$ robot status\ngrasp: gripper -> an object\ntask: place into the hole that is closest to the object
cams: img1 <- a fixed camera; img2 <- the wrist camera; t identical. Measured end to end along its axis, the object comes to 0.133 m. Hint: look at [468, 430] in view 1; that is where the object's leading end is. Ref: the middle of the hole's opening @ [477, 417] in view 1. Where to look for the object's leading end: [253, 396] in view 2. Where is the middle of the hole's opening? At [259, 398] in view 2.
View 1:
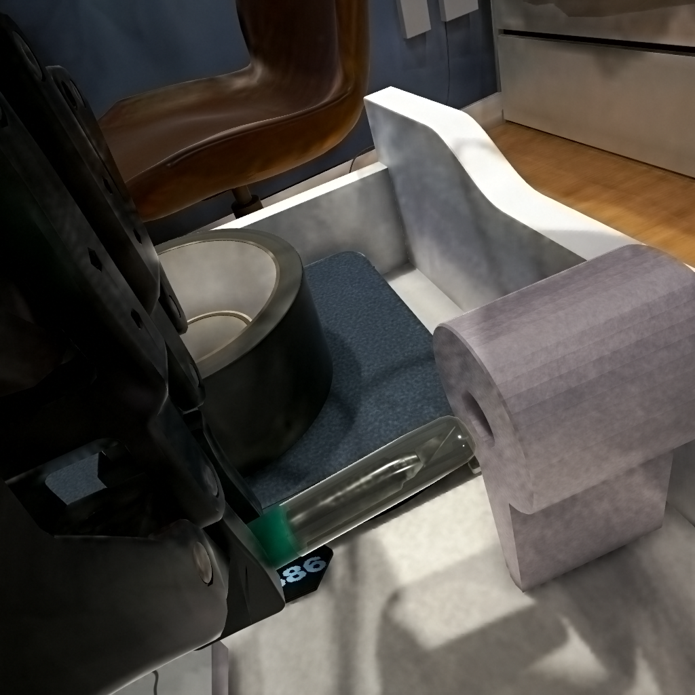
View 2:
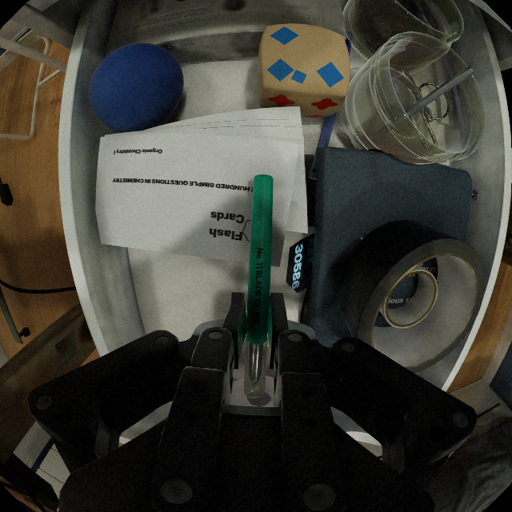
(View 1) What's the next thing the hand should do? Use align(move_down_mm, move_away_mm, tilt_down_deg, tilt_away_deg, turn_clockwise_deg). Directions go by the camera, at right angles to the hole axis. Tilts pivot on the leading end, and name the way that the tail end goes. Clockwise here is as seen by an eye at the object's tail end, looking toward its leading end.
align(-1.8, 3.4, -5, -6, 0)
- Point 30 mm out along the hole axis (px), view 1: [357, 470]
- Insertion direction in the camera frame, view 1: [0.92, -0.39, 0.07]
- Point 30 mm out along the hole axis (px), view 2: [261, 367]
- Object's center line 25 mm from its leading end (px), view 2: [255, 366]
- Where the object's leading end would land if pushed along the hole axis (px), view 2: [253, 399]
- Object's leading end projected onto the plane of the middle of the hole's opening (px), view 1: [484, 423]
